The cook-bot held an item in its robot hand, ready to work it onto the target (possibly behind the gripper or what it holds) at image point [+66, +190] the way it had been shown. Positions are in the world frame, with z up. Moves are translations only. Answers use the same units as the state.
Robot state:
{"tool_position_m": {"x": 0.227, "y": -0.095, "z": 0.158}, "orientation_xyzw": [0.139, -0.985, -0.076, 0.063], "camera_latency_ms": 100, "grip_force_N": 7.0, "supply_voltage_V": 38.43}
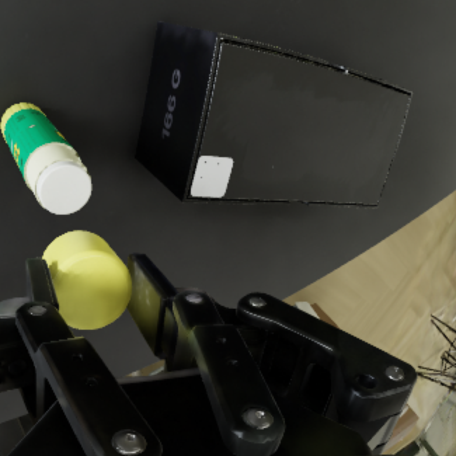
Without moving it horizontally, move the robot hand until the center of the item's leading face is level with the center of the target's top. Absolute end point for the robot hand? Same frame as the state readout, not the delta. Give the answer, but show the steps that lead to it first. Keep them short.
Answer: Now at {"x": 0.227, "y": -0.095, "z": 0.158}
Move by {"x": 0.000, "y": 0.000, "z": -0.032}
x: 0.227 + 0.000 = 0.227
y: -0.095 + 0.000 = -0.095
z: 0.158 - 0.032 = 0.126
=> {"x": 0.227, "y": -0.095, "z": 0.126}
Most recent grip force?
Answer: 7.0 N
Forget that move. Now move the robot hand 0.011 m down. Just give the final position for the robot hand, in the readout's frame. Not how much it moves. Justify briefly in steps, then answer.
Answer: Now at {"x": 0.227, "y": -0.095, "z": 0.158}
Move by {"x": 0.000, "y": 0.000, "z": -0.011}
x: 0.227 + 0.000 = 0.227
y: -0.095 + 0.000 = -0.095
z: 0.158 - 0.011 = 0.147
=> {"x": 0.227, "y": -0.095, "z": 0.147}
